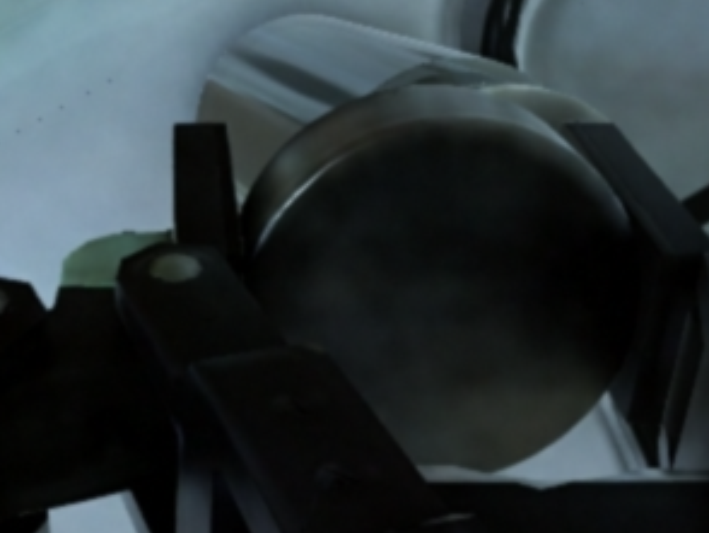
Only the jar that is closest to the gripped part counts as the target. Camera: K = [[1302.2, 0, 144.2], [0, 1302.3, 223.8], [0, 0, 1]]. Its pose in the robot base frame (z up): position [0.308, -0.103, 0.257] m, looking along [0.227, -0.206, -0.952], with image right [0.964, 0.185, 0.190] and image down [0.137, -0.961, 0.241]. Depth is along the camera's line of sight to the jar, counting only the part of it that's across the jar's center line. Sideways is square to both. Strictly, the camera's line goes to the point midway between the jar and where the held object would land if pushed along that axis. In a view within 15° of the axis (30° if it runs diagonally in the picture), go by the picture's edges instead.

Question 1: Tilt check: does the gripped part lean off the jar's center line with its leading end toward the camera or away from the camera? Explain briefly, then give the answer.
Leading end at (413, 263)
10 mm back along its center line: (432, 298)
If it were straight, that would be at (449, 287)
The difference has a component of 7.0 px toward the camera
At about 8.15 px/mm, that's 7.0 / 8.15 = 0.9 mm
Its tail end leans asin(0.9 / 10) = 5° that way, so its leading end points away from the camera
So: Away

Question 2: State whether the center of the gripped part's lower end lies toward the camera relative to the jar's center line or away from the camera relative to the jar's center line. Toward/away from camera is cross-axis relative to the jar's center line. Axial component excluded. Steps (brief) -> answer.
Leading end at (413, 263), jar at (516, 240)
Gap along the axis ≈ 13.9 mm
Pushed straight on, it lands at (371, 233)
Its miss has a component of 125.0 px toward the camera
Scale that way ≈ 6.99 px/mm
Offset = 125.0 / 6.99 = 17.9 mm
So: Toward

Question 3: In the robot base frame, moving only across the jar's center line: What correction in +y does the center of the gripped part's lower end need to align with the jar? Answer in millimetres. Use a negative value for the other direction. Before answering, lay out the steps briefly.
Move down in the image ≈ -8.9 mm, along [-0.36, -0.93, 0.00]
Move away from the camera ≈ 17.9 mm, along [0.93, -0.36, 0.00]
y: -8.9 × -0.93 + 17.9 × -0.36 = 1.8 mm
So: 1.8

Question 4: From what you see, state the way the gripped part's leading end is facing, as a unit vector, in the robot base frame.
[0.15, 0.15, -0.98]

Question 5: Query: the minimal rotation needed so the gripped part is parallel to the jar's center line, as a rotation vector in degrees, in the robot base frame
[-9, 9, 0]

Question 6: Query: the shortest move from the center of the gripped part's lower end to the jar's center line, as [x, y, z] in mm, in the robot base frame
[19.9, 1.9, 0.0]

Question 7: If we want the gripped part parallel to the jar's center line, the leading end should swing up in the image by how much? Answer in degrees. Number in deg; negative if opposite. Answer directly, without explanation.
-11
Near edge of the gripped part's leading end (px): (261, 167)
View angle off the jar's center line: 31°
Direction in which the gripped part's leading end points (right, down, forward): [-0.01, -0.36, 0.93]
